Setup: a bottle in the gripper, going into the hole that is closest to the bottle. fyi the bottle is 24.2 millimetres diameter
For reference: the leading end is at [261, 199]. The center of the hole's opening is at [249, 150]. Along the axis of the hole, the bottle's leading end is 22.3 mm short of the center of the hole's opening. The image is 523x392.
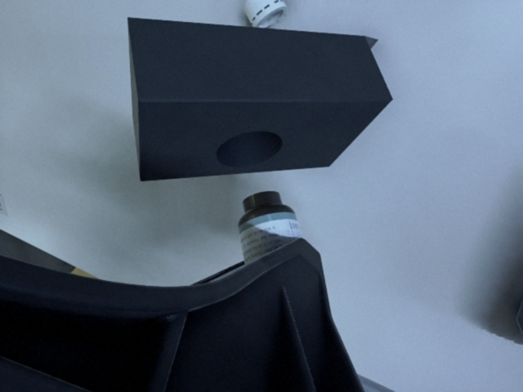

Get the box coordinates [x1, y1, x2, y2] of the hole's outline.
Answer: [215, 131, 282, 166]
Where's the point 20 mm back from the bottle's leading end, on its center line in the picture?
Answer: [272, 245]
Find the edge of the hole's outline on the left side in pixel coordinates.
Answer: [216, 158]
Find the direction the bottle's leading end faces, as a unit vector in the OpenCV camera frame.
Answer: [-0.22, -0.91, 0.36]
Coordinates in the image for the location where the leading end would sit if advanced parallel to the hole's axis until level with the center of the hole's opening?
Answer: [249, 152]
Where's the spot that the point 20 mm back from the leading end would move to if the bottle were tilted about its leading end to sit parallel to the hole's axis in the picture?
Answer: [272, 245]
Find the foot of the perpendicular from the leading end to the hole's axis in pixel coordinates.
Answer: [261, 197]
